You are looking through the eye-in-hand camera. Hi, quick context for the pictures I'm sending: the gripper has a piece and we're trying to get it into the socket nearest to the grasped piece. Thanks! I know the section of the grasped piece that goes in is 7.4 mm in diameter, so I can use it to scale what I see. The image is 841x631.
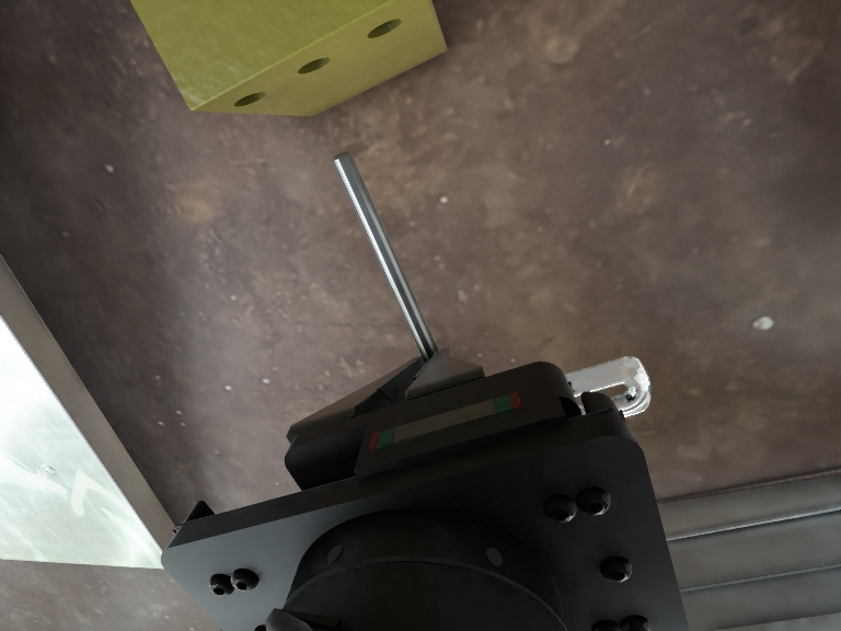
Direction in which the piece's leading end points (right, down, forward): [-0.38, -0.86, -0.35]
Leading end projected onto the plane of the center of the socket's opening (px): (304, 72)
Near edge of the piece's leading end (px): (339, 153)
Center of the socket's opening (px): (314, 65)
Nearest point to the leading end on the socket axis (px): (349, 149)
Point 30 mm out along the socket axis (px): (353, 158)
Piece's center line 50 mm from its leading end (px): (397, 280)

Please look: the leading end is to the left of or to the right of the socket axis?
Left

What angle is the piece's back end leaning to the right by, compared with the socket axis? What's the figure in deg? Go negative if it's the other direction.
0.7

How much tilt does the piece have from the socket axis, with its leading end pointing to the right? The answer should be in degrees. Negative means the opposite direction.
-0.7
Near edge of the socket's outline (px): (312, 61)
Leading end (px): (340, 153)
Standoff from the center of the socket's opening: 27 mm
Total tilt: 0.7°
